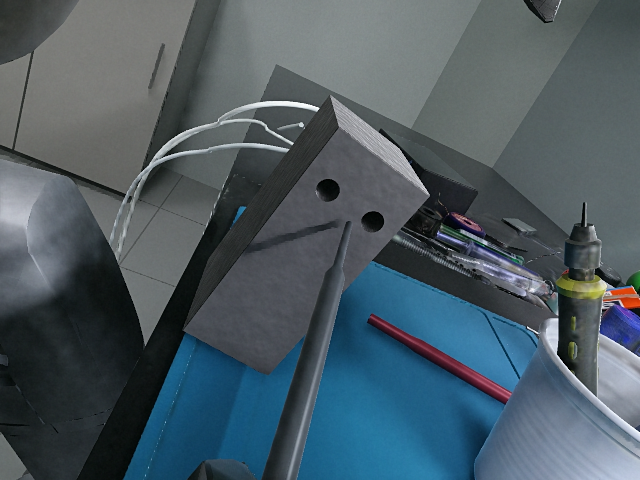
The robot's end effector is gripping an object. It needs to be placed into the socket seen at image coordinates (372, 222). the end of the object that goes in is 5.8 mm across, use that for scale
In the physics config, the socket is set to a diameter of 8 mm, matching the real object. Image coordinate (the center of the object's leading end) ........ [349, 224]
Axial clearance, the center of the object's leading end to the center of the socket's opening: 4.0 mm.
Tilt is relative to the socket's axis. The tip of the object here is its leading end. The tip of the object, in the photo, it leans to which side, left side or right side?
right

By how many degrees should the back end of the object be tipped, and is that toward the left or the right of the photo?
12°, toward the right.

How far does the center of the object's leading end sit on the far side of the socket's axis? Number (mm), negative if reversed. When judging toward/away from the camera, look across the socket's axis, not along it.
-3.3

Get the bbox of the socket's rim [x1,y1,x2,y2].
[360, 211, 384, 232]

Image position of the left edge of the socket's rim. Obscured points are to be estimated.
[361, 225]

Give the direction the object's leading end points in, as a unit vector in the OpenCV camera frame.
[0.17, -0.47, 0.86]

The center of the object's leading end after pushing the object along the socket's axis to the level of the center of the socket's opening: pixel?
[348, 219]

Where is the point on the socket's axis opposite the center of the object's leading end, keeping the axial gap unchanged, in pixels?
[374, 226]
